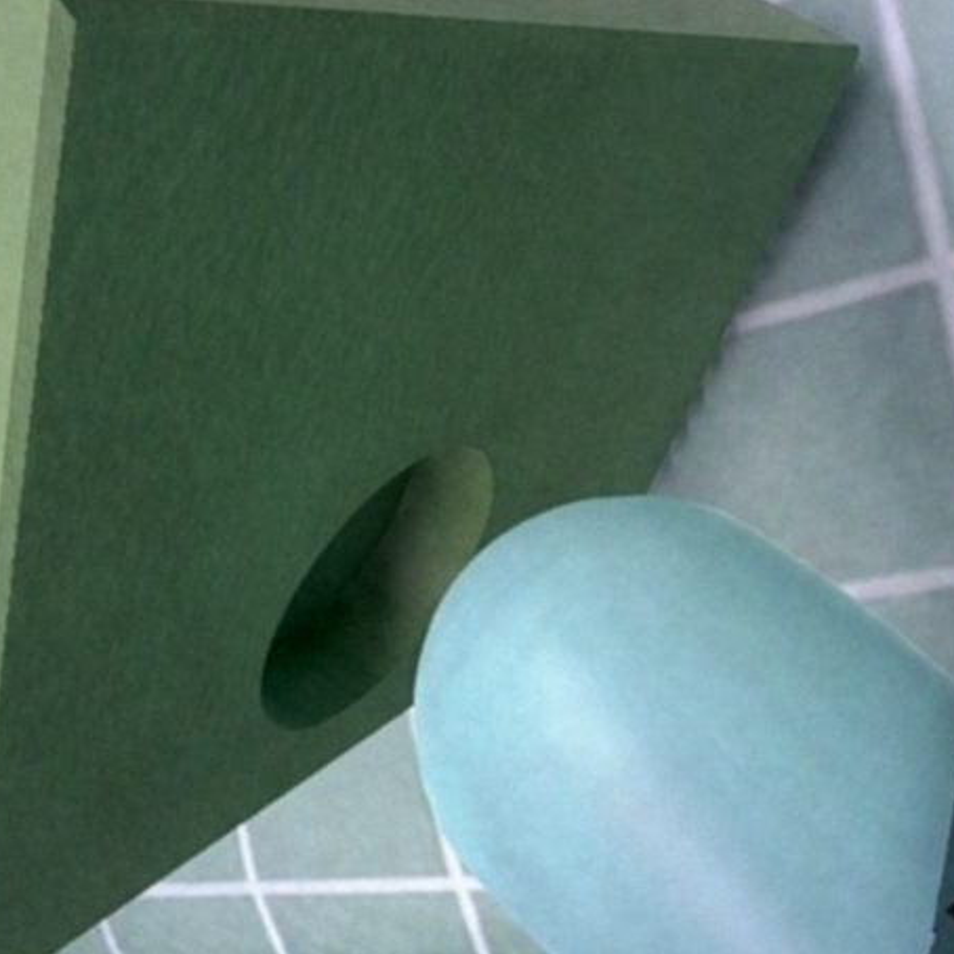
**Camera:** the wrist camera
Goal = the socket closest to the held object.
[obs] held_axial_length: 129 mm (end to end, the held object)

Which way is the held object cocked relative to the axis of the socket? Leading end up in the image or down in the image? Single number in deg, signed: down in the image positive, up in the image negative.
-3.7

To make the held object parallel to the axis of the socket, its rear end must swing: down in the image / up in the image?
up

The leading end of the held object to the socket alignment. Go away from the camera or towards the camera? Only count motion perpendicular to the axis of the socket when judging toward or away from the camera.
away

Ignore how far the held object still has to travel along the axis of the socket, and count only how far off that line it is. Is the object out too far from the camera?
No

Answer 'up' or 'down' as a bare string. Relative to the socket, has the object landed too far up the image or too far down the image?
up

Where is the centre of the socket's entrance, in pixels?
(385, 591)

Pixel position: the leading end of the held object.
(472, 579)

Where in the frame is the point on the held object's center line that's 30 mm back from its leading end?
(787, 848)

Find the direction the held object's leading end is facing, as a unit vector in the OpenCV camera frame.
[-0.73, -0.59, 0.33]

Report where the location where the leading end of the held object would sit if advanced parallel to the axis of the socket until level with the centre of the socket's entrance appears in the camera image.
(349, 487)

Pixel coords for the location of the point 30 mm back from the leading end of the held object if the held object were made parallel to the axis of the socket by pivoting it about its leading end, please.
(804, 826)
